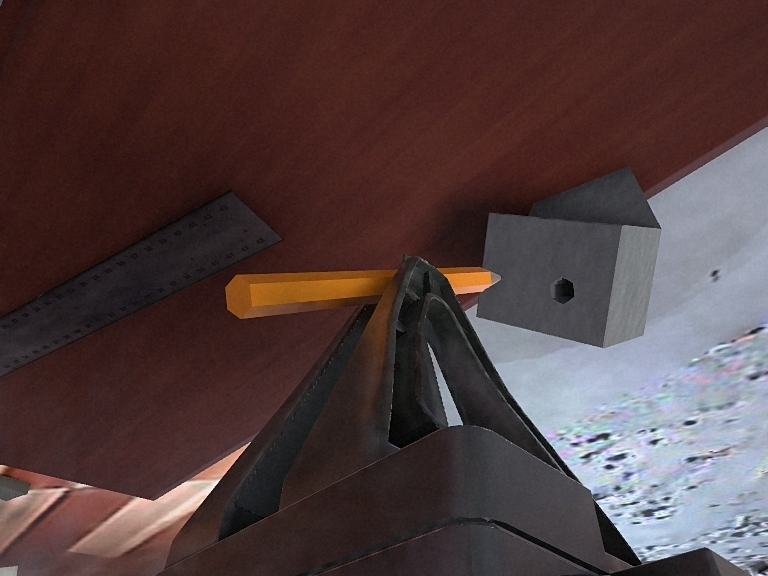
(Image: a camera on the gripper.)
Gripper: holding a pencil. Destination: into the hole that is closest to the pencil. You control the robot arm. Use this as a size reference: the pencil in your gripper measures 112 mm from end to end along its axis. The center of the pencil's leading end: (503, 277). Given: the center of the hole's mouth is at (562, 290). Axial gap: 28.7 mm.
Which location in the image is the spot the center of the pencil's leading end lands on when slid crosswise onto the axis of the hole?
(523, 295)
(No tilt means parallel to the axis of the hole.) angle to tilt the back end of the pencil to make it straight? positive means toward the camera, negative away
-6°
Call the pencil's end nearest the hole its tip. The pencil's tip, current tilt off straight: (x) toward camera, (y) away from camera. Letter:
y
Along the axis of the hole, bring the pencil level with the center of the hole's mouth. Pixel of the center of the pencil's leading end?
(542, 274)
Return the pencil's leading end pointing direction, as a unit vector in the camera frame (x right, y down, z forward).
[0.59, -0.05, 0.80]
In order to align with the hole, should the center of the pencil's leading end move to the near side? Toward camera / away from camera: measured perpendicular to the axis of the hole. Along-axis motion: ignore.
Yes
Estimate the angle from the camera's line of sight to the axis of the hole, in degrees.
25
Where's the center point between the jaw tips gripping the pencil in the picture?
(409, 286)
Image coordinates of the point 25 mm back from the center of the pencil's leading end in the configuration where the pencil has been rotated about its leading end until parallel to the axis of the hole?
(461, 280)
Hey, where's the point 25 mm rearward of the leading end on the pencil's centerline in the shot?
(469, 279)
